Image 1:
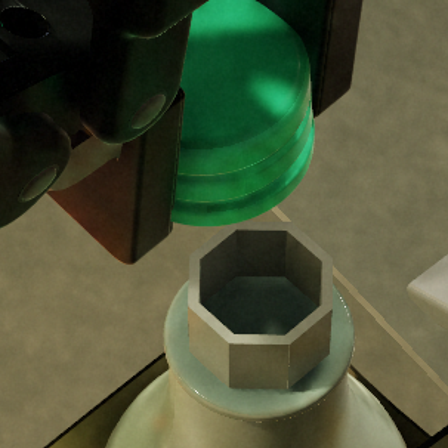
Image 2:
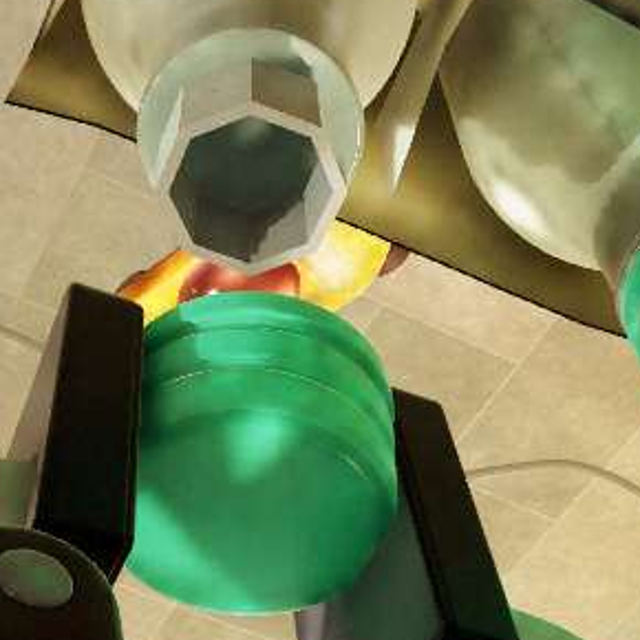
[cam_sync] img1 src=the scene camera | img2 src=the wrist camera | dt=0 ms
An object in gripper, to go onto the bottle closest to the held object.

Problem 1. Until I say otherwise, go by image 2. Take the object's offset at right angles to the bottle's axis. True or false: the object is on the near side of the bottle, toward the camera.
False
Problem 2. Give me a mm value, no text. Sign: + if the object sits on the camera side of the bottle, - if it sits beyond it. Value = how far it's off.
-7.0
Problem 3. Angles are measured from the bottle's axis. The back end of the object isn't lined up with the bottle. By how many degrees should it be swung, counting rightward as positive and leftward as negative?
+2°
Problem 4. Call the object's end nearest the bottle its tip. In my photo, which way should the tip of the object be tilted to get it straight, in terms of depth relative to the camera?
Away from the camera
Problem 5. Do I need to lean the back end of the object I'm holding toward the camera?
Yes.
